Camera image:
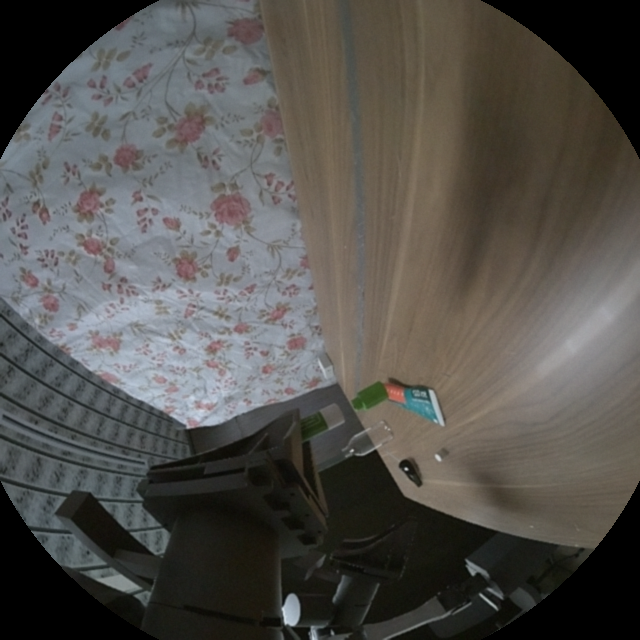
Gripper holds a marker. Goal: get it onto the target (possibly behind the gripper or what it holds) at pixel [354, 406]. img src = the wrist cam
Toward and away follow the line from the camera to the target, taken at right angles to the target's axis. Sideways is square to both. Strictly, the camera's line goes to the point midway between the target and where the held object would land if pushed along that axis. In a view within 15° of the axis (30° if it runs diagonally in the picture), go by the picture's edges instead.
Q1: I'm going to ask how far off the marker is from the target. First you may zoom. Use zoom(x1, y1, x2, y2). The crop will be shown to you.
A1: zoom(290, 370, 390, 470)
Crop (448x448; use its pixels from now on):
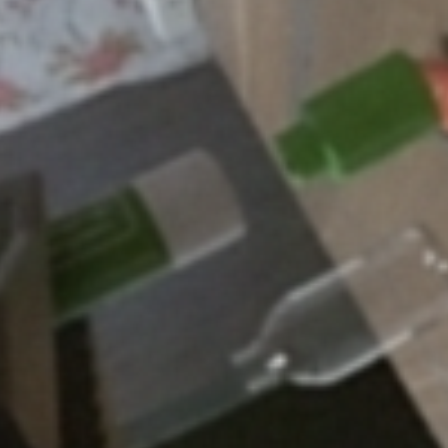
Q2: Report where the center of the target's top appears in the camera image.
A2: [286, 162]
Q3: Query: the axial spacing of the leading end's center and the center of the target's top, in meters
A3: 0.012 m
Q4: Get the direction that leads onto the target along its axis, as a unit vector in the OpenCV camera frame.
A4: [0.89, -0.41, 0.17]
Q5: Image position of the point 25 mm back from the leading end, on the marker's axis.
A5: [93, 253]
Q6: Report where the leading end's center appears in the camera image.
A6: [222, 191]
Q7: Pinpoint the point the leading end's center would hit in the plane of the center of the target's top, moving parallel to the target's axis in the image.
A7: [285, 158]
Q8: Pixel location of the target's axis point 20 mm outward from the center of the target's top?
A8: [185, 214]
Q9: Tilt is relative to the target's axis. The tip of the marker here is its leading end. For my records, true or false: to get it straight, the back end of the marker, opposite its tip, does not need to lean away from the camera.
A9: False
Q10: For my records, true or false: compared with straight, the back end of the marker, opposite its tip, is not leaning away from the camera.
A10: True
